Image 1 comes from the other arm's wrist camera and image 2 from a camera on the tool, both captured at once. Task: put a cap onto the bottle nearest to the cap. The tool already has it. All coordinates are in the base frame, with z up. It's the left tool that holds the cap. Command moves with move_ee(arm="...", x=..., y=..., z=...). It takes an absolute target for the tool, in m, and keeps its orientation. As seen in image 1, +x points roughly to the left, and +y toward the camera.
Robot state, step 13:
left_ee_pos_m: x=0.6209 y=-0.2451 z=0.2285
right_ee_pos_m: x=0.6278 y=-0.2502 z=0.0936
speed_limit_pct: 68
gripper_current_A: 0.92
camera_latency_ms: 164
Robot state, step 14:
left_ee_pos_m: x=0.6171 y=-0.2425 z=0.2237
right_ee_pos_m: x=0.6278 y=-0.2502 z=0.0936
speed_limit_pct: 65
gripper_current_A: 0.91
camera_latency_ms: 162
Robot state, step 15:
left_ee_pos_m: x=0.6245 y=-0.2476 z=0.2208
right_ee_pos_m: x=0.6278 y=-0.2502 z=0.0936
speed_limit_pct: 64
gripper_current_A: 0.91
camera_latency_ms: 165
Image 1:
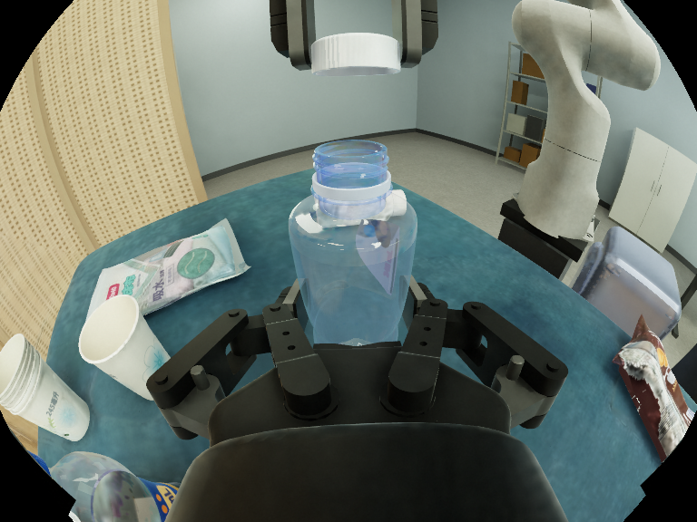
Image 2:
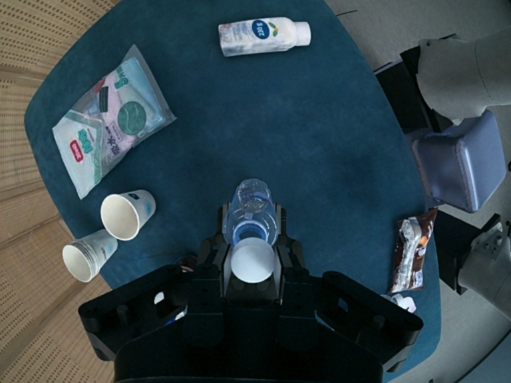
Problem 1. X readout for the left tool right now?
0.6245
